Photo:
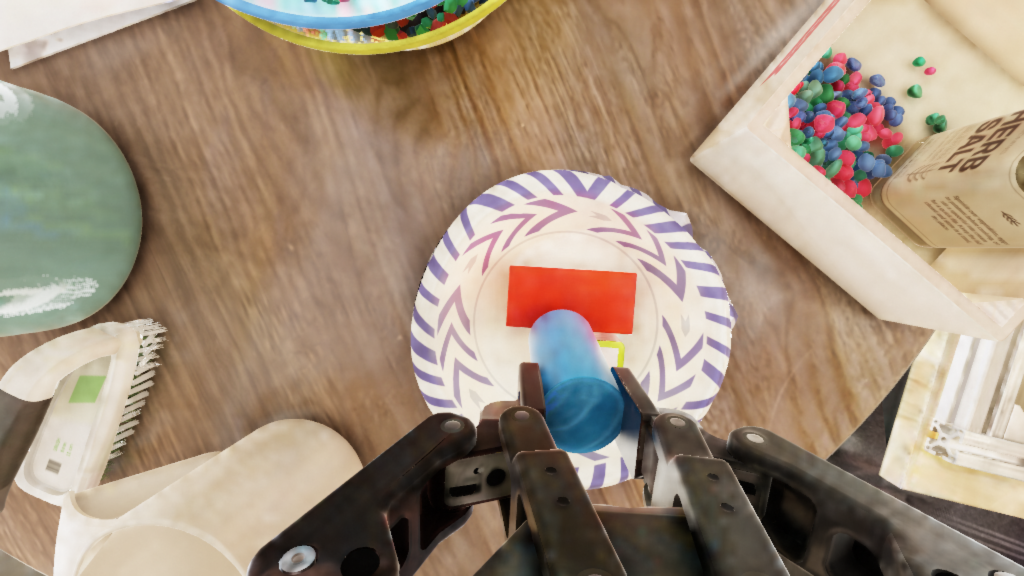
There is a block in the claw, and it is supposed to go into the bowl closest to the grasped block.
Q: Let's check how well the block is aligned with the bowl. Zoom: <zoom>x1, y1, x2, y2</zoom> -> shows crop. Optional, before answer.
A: <zoom>210, 26, 760, 576</zoom>
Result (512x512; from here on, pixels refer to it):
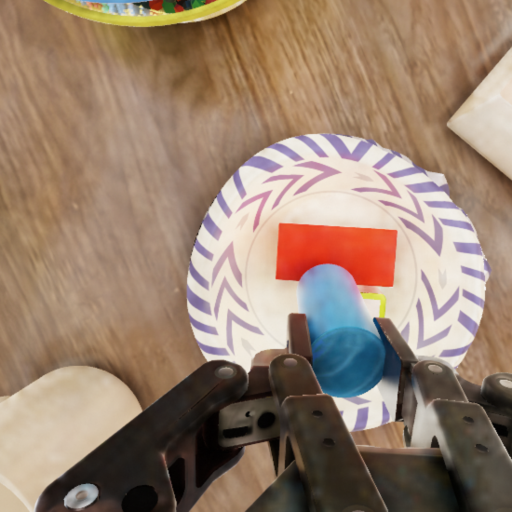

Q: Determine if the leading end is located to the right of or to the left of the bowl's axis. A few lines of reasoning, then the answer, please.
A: Leading end at (326, 291), bowl at (331, 289)
Gap along the axis ≈ 4.7 mm
Pushed straight in, it lands at (325, 289)
Its miss has a component of 5.5 px to the left
Scale that way ≈ 2.01 px/mm
Offset = 5.5 / 2.01 = 2.7 mm
Final answer: left

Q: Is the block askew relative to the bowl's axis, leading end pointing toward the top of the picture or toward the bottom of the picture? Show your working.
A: Leading end at (326, 291)
50 mm back along its center line: (341, 348)
If it were straight, that would be at (334, 317)
The difference has a component of 31.9 px toward the bottom of the picture
At about 2.64 px/mm, that's 31.9 / 2.64 = 12.1 mm
Its back end leans asin(12.1 / 50) = 14° that way, so its leading end points toward the top of the picture
Final answer: up

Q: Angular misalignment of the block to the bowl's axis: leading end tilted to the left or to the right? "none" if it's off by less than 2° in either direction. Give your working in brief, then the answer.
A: Leading end at (326, 291)
50 mm back along its center line: (341, 348)
If it were straight, that would be at (334, 317)
The difference has a component of 7.8 px to the right
At about 2.71 px/mm, that's 7.8 / 2.71 = 2.9 mm
Its back end leans asin(2.9 / 50) = 3° that way, so its leading end points to the left
Final answer: left

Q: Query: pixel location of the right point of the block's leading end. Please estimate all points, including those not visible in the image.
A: (356, 291)

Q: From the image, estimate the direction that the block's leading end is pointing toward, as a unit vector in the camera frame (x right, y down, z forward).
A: [-0.01, -0.31, 0.95]

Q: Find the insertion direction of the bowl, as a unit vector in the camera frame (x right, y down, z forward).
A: [0.05, -0.08, 1.00]
